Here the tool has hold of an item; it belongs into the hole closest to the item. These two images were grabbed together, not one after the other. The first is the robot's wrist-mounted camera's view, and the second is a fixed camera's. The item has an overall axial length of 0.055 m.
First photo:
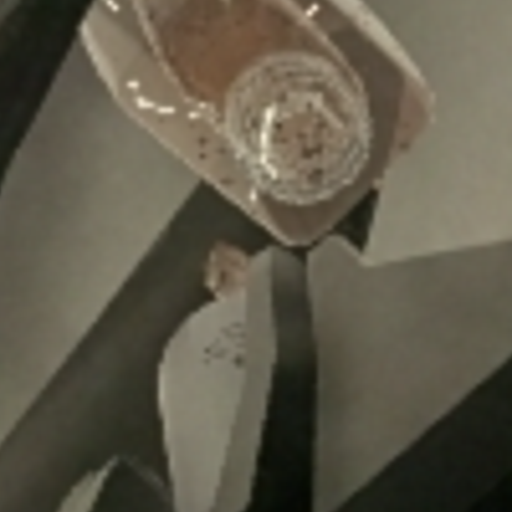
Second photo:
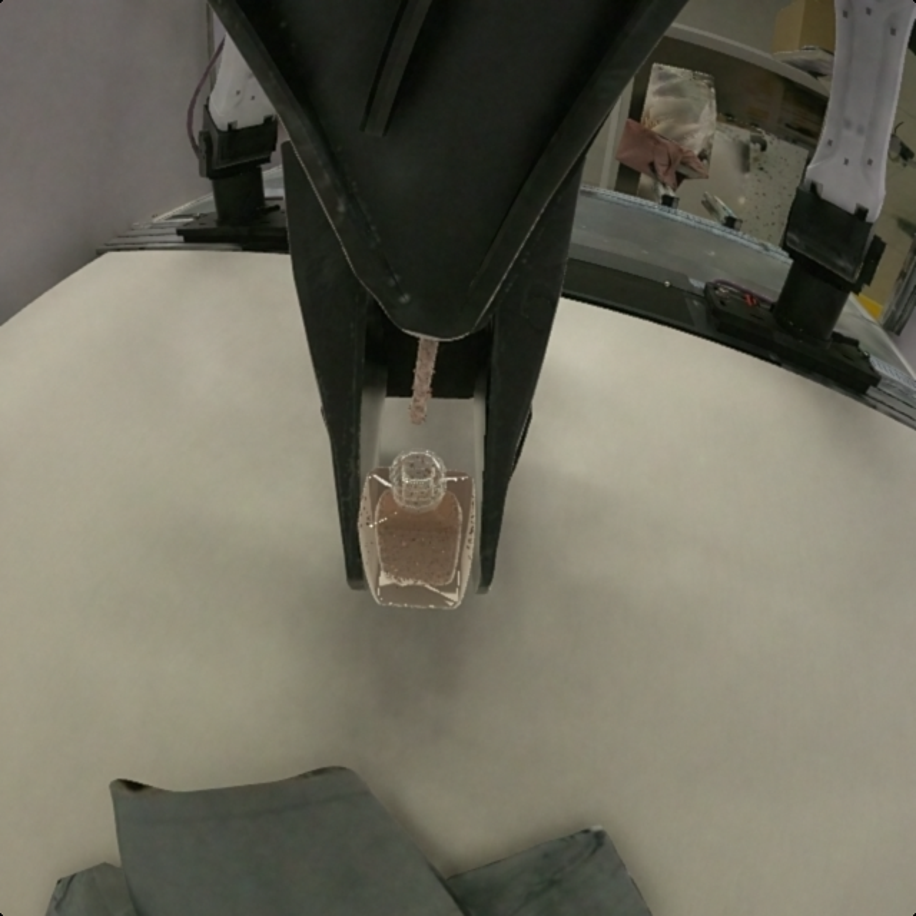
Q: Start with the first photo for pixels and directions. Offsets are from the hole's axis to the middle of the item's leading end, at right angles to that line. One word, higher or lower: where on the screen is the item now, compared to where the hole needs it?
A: lower
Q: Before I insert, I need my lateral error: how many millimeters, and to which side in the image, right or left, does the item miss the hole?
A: 7 mm, left
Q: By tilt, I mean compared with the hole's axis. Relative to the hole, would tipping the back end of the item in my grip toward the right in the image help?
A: Yes
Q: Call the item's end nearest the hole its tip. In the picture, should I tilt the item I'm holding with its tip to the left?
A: Yes
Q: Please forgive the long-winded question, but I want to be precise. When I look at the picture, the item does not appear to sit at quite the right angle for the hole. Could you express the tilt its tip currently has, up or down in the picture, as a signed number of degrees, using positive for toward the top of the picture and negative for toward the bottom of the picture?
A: -2.8°
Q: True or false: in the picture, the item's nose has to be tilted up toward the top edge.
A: True
